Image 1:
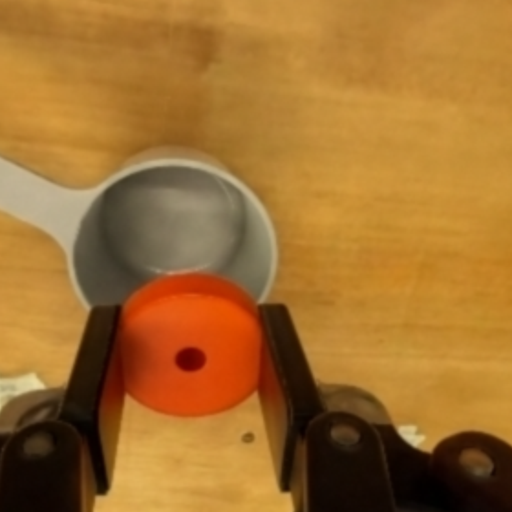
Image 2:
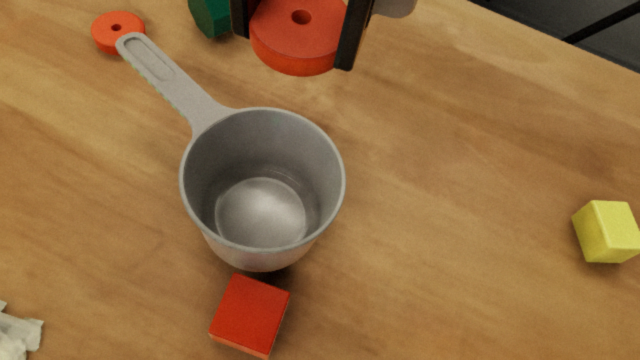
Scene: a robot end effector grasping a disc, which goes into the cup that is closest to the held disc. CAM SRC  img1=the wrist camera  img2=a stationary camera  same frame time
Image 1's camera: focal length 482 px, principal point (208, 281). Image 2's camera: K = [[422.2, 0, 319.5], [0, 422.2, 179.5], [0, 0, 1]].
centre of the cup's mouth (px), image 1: (174, 264)
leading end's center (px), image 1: (191, 335)
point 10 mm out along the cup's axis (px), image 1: (174, 275)
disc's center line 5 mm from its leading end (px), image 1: (191, 348)
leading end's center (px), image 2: (299, 38)
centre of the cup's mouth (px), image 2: (264, 173)
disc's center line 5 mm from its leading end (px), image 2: (300, 28)
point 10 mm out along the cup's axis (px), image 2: (265, 163)
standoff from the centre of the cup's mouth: 79.2 mm
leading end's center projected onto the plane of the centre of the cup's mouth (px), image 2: (283, 150)
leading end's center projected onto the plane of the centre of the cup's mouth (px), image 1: (183, 224)
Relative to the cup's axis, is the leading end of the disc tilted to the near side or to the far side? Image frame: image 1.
near side
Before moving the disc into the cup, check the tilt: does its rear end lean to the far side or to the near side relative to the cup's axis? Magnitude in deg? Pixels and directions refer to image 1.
4° to the far side
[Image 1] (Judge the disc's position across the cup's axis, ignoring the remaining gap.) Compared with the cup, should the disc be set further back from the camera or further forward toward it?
Further back
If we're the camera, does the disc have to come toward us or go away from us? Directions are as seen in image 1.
away from us
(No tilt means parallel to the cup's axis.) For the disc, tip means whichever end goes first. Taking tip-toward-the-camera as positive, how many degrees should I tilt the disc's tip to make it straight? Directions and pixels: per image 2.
3 degrees
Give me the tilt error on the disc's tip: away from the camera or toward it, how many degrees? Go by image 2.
Away from the camera, 3°
